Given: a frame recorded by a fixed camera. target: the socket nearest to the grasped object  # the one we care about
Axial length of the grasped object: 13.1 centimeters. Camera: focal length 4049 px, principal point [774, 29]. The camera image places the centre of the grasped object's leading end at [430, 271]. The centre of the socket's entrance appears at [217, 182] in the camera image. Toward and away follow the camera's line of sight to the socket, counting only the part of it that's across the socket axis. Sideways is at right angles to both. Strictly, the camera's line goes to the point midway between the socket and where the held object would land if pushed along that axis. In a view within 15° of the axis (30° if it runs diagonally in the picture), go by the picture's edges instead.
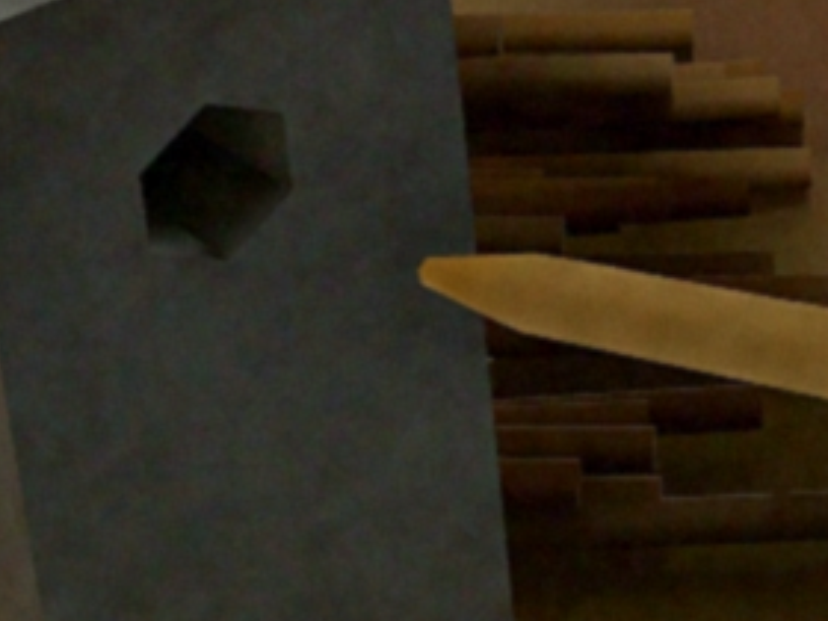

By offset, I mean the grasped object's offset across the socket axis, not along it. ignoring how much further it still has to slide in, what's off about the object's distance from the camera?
it's too far
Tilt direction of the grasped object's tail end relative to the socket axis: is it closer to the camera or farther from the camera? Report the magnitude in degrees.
closer, 11°
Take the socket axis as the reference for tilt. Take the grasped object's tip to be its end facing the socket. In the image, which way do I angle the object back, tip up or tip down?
Tip up
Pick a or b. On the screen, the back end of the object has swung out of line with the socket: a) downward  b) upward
b
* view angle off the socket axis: 42°
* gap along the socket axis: 14.8 mm
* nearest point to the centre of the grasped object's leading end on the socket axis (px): [393, 293]
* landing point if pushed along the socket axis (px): [253, 162]
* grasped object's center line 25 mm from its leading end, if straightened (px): [775, 484]
